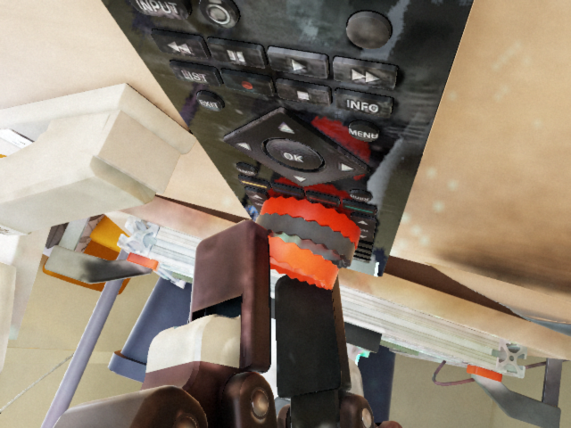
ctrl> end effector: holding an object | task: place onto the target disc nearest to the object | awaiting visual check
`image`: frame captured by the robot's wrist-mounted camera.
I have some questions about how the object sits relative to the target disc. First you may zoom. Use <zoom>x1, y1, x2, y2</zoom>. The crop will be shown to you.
<zoom>180, 150, 410, 380</zoom>
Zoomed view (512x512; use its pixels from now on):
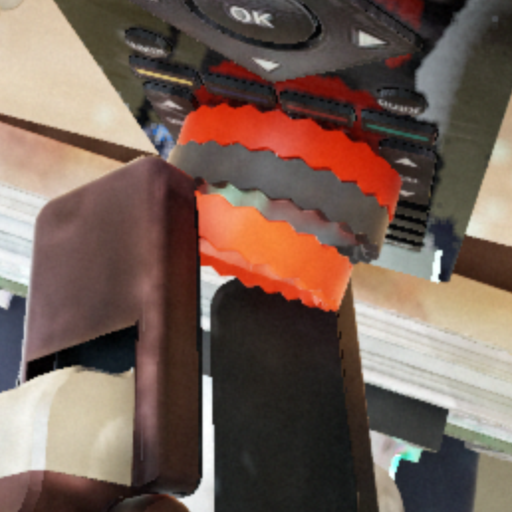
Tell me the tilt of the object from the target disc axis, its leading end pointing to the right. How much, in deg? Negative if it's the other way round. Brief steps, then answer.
Leading end at (237, 220)
10 mm back along its center line: (209, 290)
If it were straight, that would be at (214, 292)
The difference has a component of 5.4 px to the left
At about 7.64 px/mm, that's 5.4 / 7.64 = 0.7 mm
Its tail end leans asin(0.7 / 10) = 4° that way, so its leading end points to the right
Answer: 4
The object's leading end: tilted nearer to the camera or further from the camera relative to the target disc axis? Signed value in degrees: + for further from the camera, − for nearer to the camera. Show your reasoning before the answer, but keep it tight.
Leading end at (237, 220)
10 mm back along its center line: (209, 290)
If it were straight, that would be at (214, 292)
The difference has a component of 0.7 px further from the camera
At about 1.0 px/mm, that's 0.7 / 1.0 = 0.7 mm
Its tail end leans asin(0.7 / 10) = 4° that way, so its leading end points nearer to the camera
Answer: -4
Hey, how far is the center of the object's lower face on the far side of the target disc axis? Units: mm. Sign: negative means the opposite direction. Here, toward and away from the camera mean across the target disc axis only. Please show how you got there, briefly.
Leading end at (237, 220), target disc at (266, 226)
Gap along the axis ≈ 2.3 mm
Pushed straight on, it lands at (242, 204)
Its miss has a component of 13.6 px nearer to the camera
Scale that way ≈ 1.57 px/mm
Offset = 13.6 / 1.57 = 8.7 mm
Answer: -8.7
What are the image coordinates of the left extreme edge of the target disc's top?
(156, 190)
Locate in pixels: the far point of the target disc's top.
(258, 246)
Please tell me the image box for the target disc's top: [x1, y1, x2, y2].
[156, 181, 377, 265]
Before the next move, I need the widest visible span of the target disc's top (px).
230 px
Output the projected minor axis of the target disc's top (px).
49 px
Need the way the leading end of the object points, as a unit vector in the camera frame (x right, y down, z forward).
[0.37, -0.91, 0.21]
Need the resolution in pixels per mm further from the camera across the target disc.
1.5
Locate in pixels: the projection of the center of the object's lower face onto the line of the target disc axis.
(261, 241)
